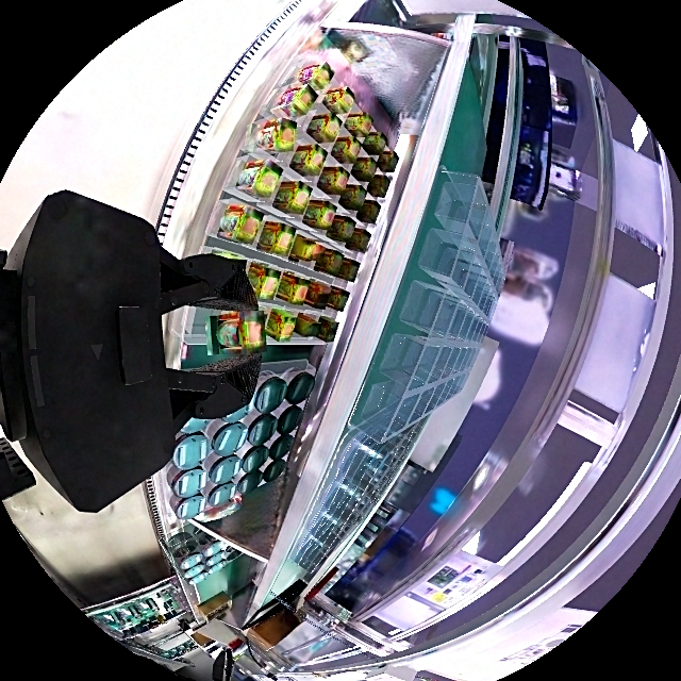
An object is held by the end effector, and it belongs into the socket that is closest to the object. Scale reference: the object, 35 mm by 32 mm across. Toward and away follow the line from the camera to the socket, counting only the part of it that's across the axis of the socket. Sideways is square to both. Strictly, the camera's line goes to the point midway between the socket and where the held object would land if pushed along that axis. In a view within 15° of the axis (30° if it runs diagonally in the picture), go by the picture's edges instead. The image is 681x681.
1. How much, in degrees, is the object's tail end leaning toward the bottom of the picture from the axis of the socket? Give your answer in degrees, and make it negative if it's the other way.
-20
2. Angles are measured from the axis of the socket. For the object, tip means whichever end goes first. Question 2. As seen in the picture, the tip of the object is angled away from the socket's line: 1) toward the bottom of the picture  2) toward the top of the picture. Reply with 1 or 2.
1
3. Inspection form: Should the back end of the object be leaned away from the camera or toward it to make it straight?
The back end should be leaned 13° away from the camera.
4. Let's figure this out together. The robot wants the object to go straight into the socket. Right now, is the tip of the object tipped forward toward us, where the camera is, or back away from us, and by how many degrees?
Back away from us, 13 degrees.
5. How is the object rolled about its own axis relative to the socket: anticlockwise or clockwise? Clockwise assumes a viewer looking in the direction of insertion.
anticlockwise
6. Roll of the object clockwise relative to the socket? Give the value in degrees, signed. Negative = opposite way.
-6
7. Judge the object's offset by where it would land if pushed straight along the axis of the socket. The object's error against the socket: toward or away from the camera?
Toward
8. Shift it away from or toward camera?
Away
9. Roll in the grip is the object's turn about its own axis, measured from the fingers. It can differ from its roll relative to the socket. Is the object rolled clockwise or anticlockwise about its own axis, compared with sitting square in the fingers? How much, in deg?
0°
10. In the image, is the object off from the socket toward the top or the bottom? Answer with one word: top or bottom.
bottom
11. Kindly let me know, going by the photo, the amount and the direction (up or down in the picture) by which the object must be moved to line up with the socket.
Up, 6 mm
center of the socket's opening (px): (211, 319)
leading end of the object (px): (220, 334)
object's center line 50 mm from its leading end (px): (254, 332)
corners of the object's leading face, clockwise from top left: (204, 320), (233, 319), (235, 346), (206, 350)
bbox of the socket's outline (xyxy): [190, 297, 232, 338]
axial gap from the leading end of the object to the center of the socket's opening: 31 mm
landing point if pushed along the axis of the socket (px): (205, 322)
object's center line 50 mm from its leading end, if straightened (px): (251, 358)
